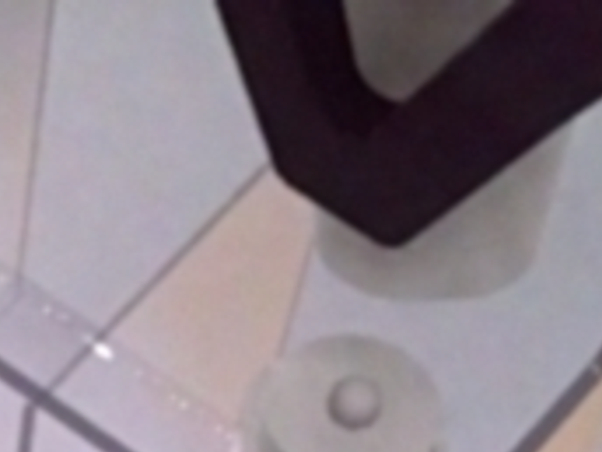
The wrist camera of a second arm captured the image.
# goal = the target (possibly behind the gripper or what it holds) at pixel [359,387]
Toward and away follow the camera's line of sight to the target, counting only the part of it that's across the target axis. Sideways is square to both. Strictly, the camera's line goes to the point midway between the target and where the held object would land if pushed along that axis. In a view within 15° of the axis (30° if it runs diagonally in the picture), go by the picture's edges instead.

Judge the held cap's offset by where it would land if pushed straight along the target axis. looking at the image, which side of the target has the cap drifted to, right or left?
right
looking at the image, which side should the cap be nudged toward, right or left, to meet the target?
left
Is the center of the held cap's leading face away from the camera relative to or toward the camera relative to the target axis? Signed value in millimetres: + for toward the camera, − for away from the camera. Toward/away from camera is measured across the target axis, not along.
-7
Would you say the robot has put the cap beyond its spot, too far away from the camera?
Yes
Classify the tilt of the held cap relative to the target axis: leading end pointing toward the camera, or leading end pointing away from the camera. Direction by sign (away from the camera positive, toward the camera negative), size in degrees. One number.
-3.1
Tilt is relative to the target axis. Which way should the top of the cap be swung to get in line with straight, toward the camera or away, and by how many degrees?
Toward the camera, 3.1°
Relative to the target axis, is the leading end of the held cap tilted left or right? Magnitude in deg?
right, 5.6°
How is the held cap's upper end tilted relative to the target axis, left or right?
left
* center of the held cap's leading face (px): [425, 212]
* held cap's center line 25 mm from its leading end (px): [460, 26]
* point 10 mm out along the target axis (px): [378, 333]
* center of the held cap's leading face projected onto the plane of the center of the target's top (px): [383, 337]
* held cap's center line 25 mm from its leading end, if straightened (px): [483, 43]
